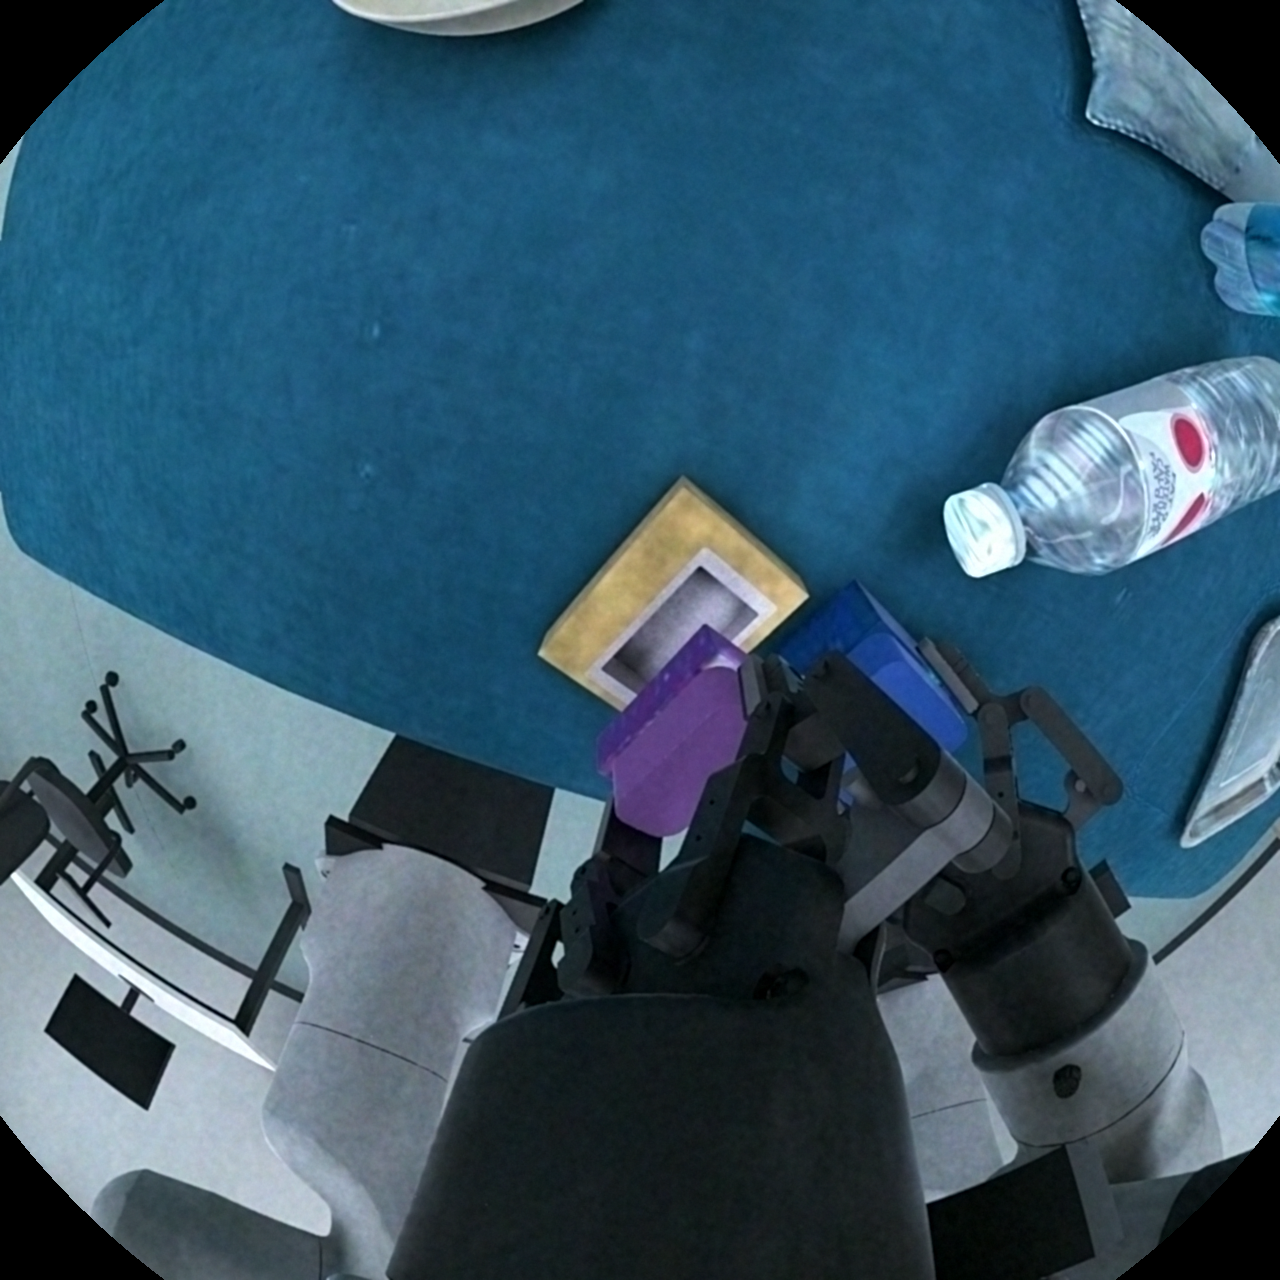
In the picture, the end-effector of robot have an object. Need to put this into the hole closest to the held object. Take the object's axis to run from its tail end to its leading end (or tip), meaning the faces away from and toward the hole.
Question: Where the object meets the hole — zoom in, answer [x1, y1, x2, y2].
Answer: [510, 490, 870, 850]
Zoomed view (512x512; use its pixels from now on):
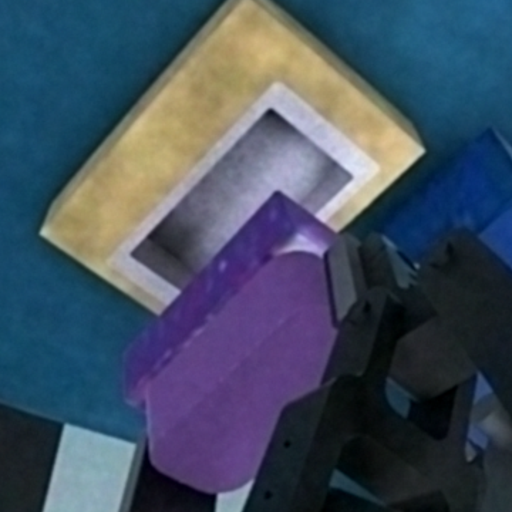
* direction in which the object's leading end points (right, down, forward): [-0.08, -0.48, 0.87]
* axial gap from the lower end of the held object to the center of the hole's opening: 3.1 cm
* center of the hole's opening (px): (238, 217)
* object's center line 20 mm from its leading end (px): (253, 354)
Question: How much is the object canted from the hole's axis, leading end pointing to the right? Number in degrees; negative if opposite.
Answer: -8
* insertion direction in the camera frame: [0.06, -0.51, 0.86]
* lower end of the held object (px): (241, 306)
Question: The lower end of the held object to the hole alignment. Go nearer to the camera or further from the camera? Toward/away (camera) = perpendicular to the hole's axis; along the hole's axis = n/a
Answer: nearer
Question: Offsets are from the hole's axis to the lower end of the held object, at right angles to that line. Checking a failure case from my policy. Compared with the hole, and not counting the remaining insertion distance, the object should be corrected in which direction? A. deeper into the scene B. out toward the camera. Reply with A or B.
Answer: B
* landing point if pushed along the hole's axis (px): (241, 241)
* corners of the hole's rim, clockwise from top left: (270, 106), (355, 177), (210, 312), (127, 254)
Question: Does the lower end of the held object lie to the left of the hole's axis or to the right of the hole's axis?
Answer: right
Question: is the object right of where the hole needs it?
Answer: yes
